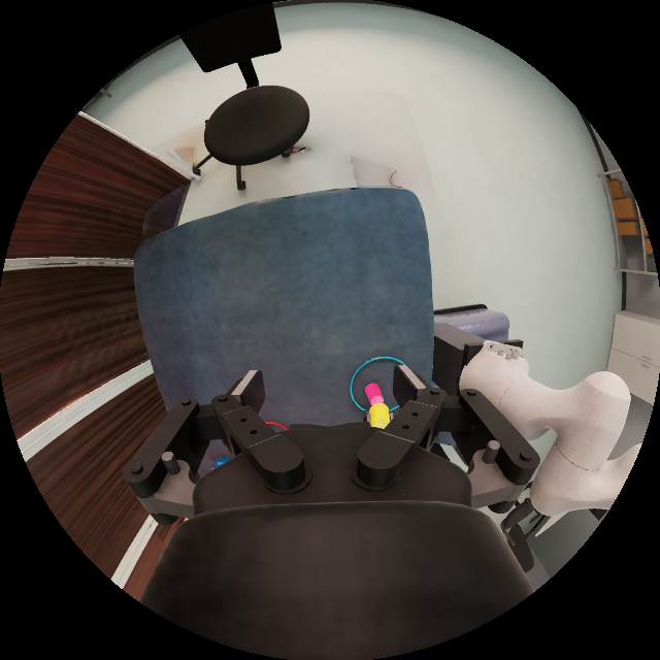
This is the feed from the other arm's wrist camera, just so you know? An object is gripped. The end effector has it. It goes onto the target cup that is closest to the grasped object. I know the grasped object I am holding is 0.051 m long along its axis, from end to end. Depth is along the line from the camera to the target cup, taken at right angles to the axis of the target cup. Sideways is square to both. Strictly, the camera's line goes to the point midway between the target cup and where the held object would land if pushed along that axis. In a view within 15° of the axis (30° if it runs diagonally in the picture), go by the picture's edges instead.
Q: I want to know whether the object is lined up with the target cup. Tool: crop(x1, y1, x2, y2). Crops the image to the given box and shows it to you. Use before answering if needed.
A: crop(330, 360, 440, 470)
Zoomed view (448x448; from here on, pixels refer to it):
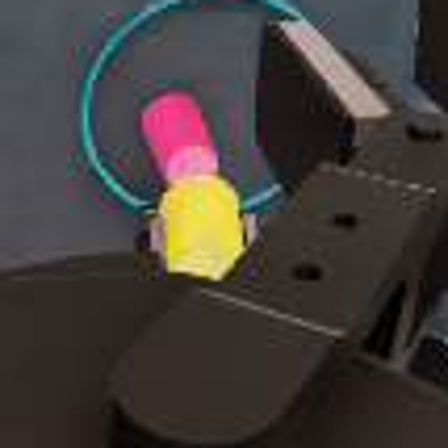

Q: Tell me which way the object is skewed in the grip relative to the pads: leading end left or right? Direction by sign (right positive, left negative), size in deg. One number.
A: 0

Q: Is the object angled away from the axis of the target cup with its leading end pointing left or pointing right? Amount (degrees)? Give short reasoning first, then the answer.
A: Leading end at [199, 208]
50 mm back along its center line: [206, 269]
If it were straight, that would be at [223, 268]
The difference has a component of 16.2 px left
At about 2.34 px/mm, that's 16.2 / 2.34 = 6.9 mm
Its tail end leans asin(6.9 / 50) = 8° that way, so its leading end points right
Final answer: Right, 8°
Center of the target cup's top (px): [191, 169]
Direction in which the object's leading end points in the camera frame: [0.13, -0.22, 0.97]

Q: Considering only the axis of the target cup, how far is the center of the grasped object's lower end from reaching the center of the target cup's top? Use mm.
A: Can't tell exactly at this size: about 0 to 41 mm. A closer look would help.
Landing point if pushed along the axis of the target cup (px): [185, 173]
